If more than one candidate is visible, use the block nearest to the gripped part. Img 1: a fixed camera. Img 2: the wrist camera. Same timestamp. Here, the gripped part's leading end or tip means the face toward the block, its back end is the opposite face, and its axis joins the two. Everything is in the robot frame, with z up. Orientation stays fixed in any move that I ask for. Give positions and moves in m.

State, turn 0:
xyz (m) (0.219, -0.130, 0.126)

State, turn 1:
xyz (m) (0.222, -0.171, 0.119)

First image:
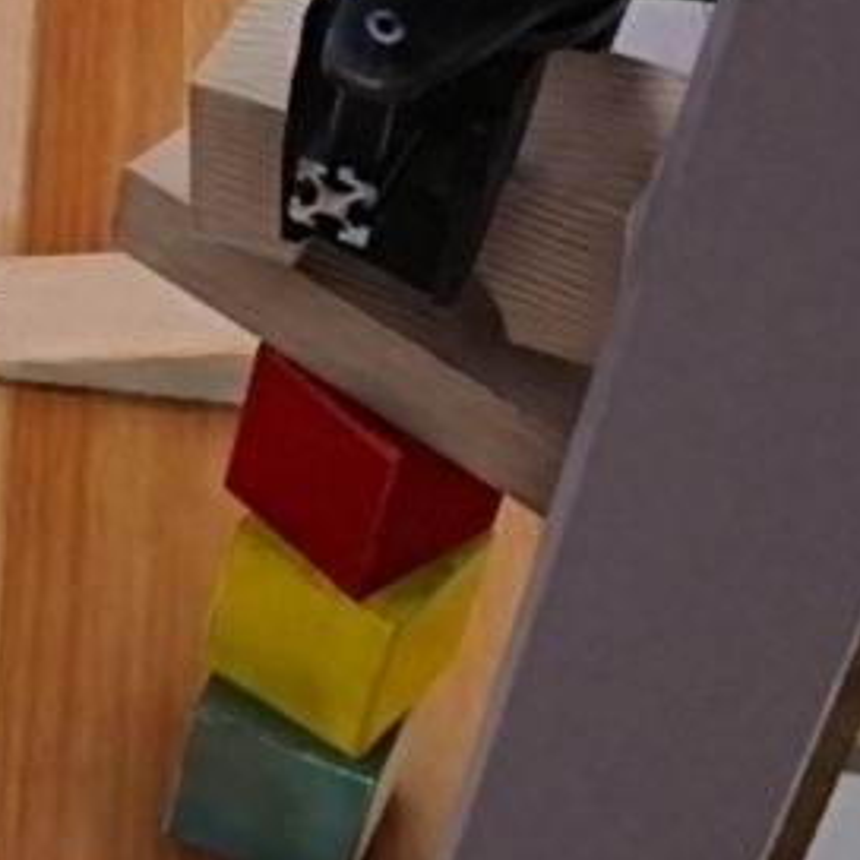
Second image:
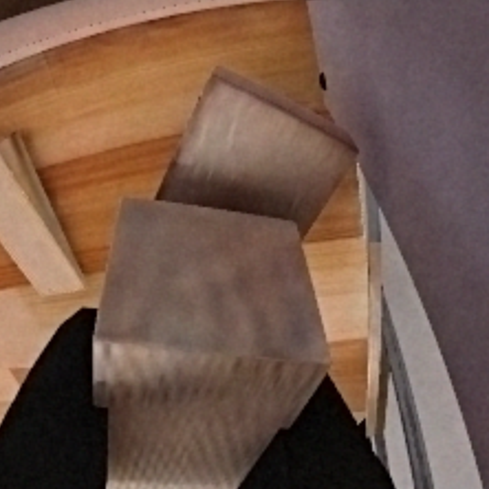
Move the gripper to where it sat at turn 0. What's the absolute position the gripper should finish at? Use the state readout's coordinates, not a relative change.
(0.219, -0.130, 0.126)

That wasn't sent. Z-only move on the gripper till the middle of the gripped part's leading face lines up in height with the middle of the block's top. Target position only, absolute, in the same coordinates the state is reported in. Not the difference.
(0.222, -0.171, 0.112)
